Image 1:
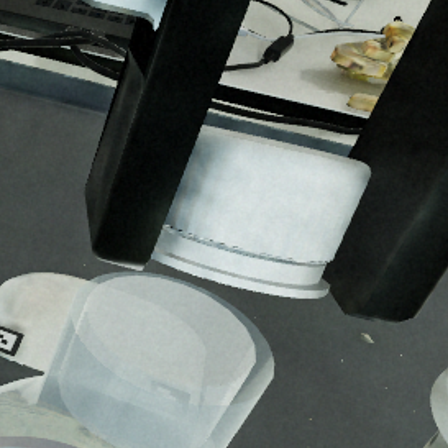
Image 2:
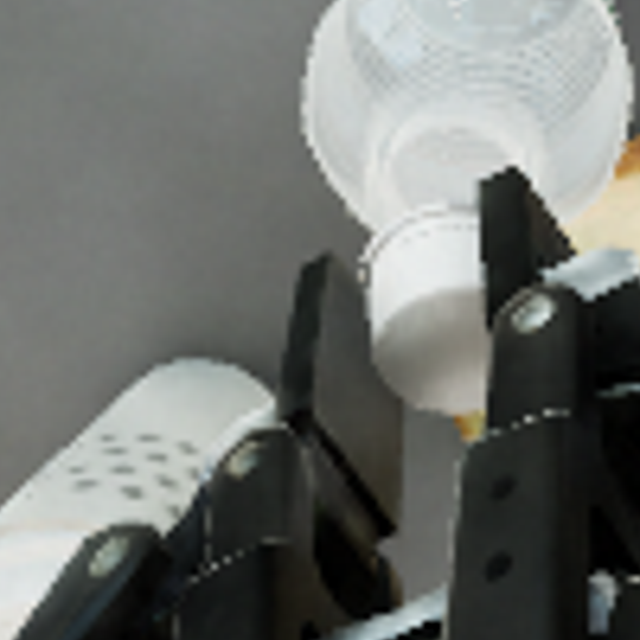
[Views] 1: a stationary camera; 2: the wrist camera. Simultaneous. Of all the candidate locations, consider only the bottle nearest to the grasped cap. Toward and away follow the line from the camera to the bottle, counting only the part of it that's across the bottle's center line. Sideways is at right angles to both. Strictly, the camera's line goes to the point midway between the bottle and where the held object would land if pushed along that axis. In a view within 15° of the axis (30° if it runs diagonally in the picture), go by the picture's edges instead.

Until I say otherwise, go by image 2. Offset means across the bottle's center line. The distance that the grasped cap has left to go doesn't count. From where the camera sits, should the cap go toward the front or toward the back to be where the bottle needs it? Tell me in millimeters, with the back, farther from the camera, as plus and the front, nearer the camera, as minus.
-9.5 mm
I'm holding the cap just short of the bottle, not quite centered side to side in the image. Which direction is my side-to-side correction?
Leftward.
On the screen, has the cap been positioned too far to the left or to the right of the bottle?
It has been positioned too far to the right.
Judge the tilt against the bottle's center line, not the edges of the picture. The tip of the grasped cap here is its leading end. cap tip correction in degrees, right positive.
10
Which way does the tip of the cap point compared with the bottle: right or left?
Left
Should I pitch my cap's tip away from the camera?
Yes.
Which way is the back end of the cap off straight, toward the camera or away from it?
Away from the camera, by 16°.
